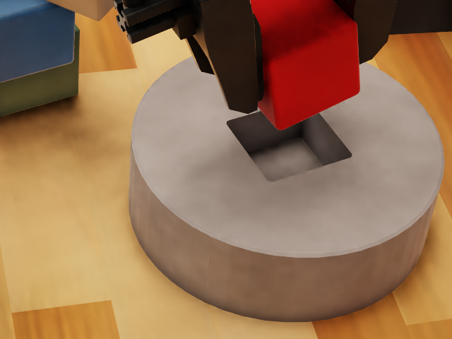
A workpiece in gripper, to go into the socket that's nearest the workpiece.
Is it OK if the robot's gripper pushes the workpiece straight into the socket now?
No. Tilt the workpiece's upper end 10 deg to the right and 4 deg further from the camera, pivoting on its bottom. Then guide it straight in.
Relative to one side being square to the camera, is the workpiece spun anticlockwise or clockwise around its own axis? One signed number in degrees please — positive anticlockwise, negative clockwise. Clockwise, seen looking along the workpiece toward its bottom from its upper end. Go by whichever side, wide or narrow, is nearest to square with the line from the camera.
28
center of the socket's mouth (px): (288, 138)
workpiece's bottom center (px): (295, 86)
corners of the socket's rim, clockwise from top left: (224, 121), (307, 97), (354, 156), (269, 182)
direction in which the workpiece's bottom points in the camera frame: [0.10, 0.68, 0.73]
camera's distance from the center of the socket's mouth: 42.8 cm
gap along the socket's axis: 21.8 mm
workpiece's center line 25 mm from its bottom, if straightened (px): (305, 22)
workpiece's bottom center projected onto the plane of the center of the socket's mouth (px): (287, 138)
